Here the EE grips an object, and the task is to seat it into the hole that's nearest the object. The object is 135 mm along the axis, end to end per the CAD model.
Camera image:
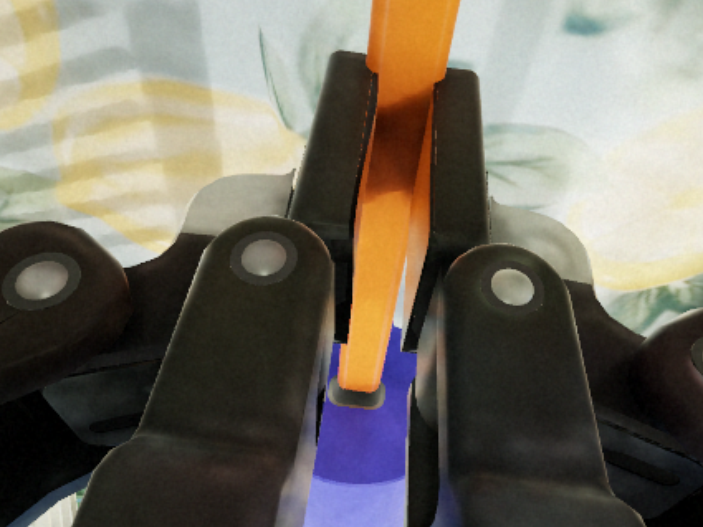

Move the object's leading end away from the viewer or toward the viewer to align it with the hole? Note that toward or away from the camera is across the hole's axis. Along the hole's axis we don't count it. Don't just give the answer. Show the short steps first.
Leading end at (358, 382), hole at (356, 391)
Gap along the axis ≈ 1.8 mm
Pushed straight in, it lands at (357, 386)
Its miss has a component of 4.6 px away from the viewer
Scale that way ≈ 3.06 px/mm
Offset = 4.6 / 3.06 = 1.5 mm
Answer: toward

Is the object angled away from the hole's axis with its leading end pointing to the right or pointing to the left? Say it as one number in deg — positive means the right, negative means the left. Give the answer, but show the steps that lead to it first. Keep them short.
Leading end at (358, 382)
50 mm back along its center line: (378, 250)
If it were straight, that would be at (377, 235)
The difference has a component of 2.5 px to the right
At about 5.14 px/mm, that's 2.5 / 5.14 = 0.5 mm
Its rear end leans asin(0.5 / 50) = 1° that way, so its leading end points to the left
Answer: -1

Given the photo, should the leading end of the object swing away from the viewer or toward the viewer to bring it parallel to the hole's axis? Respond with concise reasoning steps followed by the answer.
If it were straight, the object would be seen about 36° from end-on
It's seen about 31° from end-on
Its rear end leans 36 - 31 = 5° toward the viewer, so its leading end points away from the viewer
Answer: toward

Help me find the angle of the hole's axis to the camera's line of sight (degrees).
35°

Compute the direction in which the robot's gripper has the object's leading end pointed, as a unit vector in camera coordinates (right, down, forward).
[-0.08, 0.57, 0.82]
